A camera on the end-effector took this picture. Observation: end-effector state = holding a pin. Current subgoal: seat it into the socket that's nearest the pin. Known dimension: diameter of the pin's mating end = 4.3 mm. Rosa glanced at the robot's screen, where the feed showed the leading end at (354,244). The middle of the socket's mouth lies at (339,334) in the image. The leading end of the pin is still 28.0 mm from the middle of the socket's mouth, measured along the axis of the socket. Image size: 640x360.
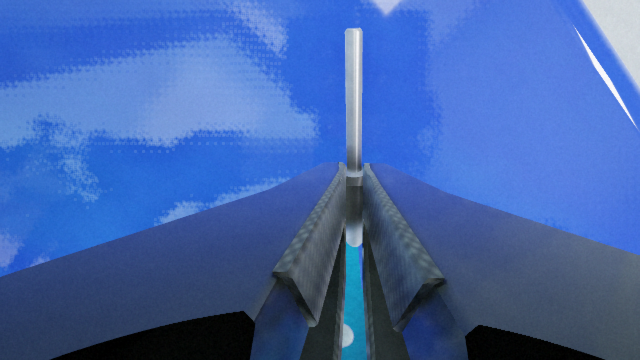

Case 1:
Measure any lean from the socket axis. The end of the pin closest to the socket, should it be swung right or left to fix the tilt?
It should be swung left.

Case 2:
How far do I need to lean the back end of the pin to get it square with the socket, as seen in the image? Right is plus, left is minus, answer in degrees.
9°

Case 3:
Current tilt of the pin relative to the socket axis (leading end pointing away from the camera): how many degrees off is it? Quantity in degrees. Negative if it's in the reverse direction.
0

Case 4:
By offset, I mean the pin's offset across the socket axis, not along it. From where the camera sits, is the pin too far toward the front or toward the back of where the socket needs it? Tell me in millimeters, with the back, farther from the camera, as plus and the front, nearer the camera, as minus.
+3.4 mm
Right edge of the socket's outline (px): (353,337)
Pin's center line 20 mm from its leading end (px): (354,168)
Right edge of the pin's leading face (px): (363,244)
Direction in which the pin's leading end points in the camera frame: [0.05, 0.90, 0.44]
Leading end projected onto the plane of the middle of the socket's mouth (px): (339,324)
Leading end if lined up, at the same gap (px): (354,253)
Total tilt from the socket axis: 9 deg
